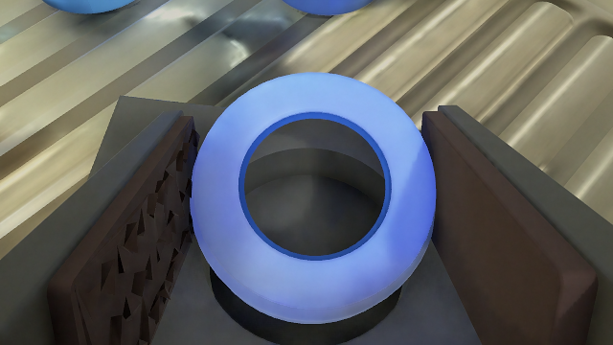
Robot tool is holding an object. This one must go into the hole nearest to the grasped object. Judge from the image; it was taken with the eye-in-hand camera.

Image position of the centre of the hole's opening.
(307,238)
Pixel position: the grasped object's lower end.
(311,208)
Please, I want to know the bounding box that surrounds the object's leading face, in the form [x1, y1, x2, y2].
[200, 105, 422, 323]
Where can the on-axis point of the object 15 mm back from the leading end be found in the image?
(313,191)
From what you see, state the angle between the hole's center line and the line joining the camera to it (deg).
23°
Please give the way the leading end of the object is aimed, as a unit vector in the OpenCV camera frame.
[-0.02, 0.26, 0.97]
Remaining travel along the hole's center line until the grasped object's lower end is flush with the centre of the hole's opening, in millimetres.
8.8 mm
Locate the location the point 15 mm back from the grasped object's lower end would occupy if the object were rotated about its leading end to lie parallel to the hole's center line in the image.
(313,170)
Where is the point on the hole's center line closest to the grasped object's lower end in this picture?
(308,220)
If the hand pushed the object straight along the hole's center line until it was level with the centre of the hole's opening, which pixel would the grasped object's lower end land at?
(310,226)
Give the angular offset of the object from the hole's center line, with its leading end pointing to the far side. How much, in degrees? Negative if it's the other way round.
15
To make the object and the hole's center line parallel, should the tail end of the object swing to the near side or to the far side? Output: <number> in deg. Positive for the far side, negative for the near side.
15
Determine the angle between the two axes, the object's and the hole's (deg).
15°
